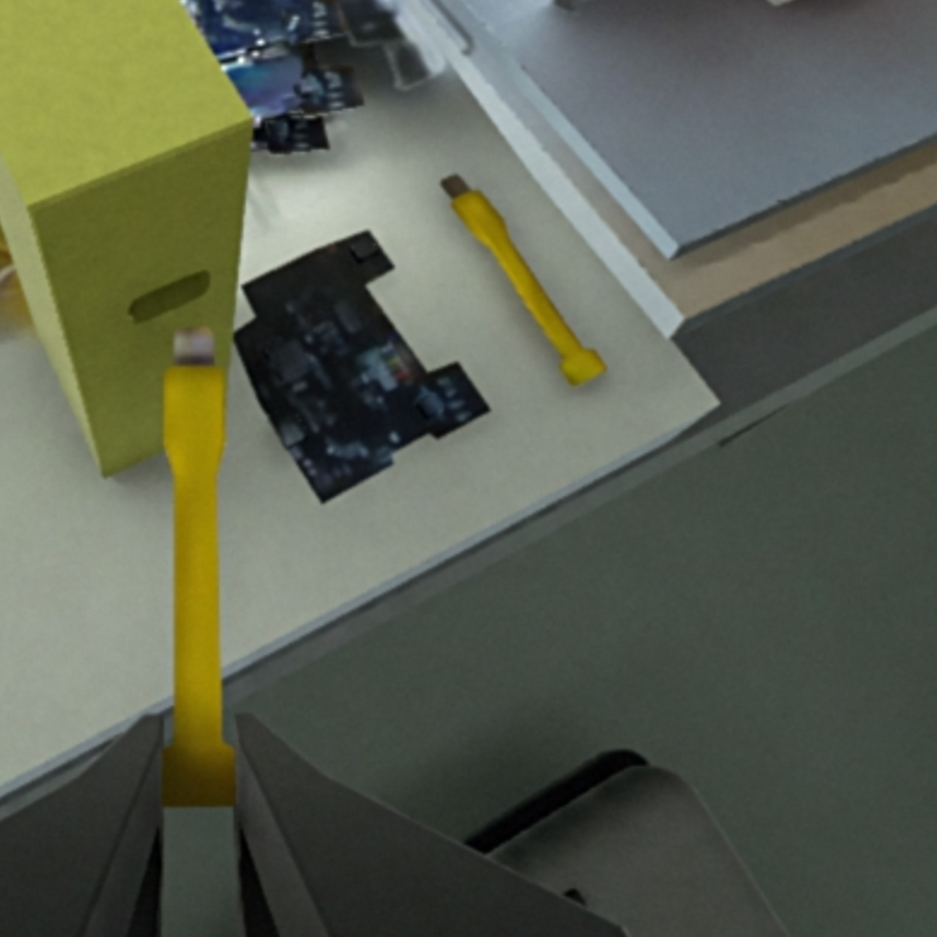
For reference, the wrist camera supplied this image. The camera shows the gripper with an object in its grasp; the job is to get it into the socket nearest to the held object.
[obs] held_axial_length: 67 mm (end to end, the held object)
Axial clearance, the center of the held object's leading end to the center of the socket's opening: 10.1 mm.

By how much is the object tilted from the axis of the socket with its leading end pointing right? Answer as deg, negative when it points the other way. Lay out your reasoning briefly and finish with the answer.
Leading end at (193, 329)
50 mm back along its center line: (197, 664)
If it were straight, that would be at (351, 624)
The difference has a component of 154.2 px left
At about 7.32 px/mm, that's 154.2 / 7.32 = 21.1 mm
Its tail end leans asin(21.1 / 50) = 25° that way, so its leading end points right
=> 25

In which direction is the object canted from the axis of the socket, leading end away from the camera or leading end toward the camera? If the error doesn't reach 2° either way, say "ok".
Away

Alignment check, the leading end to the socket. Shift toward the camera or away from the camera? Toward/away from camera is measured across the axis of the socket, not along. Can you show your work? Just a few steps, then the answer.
Leading end at (193, 329), socket at (170, 297)
Gap along the axis ≈ 10.1 mm
Pushed straight in, it lands at (166, 278)
Its miss has a component of 18.2 px toward the camera
Scale that way ≈ 2.52 px/mm
Offset = 18.2 / 2.52 = 7.2 mm
=> Away
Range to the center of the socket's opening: 16.5 cm
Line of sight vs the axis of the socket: 66°
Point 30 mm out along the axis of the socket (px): (251, 450)
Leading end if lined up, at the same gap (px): (196, 346)
